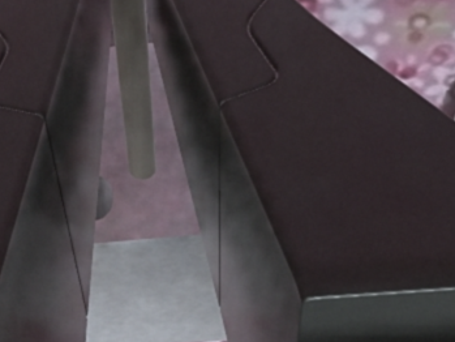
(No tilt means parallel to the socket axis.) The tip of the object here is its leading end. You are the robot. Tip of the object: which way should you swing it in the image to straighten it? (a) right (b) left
a

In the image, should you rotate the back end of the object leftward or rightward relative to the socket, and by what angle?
Leftward, 1.9°

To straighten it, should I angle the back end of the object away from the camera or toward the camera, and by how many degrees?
Toward the camera, 9.1 degrees

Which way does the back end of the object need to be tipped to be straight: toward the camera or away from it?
The back end needs to be tipped toward the camera.

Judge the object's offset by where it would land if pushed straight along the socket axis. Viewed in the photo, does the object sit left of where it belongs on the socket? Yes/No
No

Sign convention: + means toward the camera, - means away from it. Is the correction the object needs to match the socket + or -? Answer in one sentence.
The correction is -.
